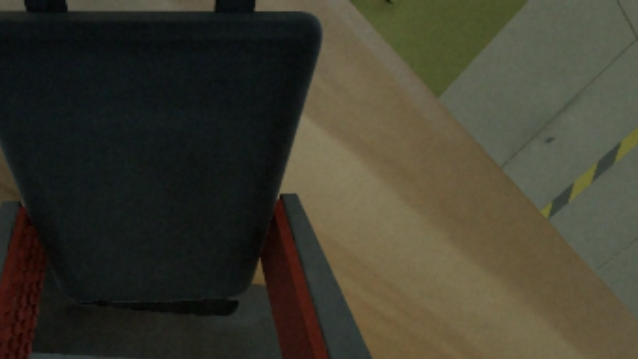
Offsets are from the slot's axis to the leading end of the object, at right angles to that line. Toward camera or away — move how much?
3.6 mm away from the camera.

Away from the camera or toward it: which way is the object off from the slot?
toward

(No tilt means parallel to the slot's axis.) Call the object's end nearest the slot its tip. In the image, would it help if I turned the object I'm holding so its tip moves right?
No

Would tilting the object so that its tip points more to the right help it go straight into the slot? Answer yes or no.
no

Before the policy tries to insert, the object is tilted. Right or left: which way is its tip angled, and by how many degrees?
Right, 15 degrees
